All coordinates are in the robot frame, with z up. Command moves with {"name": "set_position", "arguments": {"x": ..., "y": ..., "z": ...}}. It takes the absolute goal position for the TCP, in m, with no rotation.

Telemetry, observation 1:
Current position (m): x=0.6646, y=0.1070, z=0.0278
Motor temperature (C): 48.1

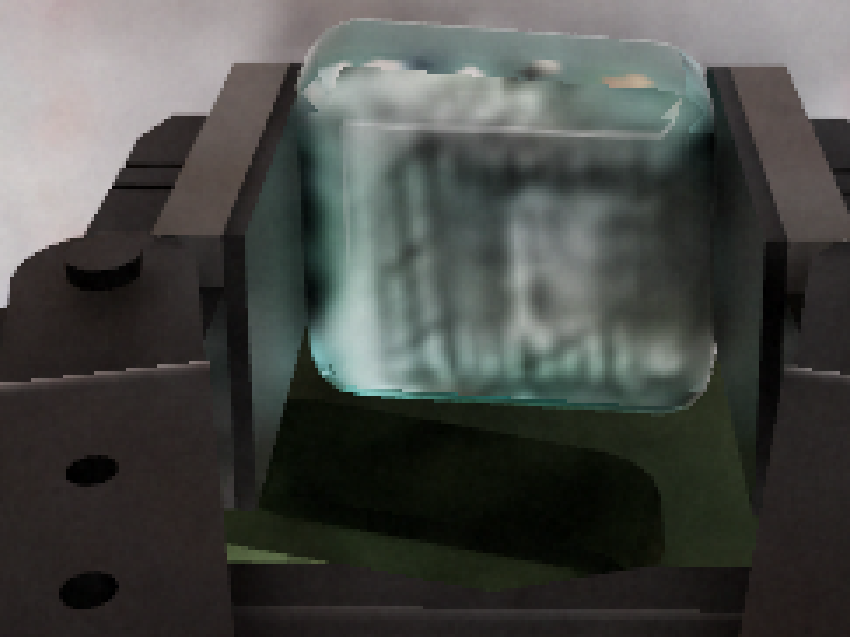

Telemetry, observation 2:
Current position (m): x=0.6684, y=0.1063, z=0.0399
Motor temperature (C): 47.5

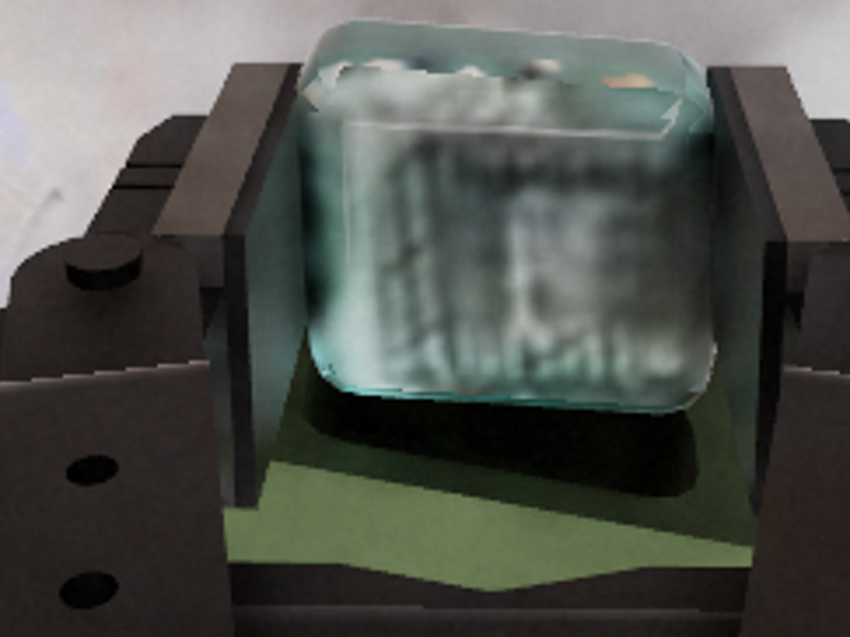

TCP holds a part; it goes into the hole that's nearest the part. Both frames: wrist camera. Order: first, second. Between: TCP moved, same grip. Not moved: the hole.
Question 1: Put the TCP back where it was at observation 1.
{"name": "set_position", "arguments": {"x": 0.6646, "y": 0.1070, "z": 0.0278}}
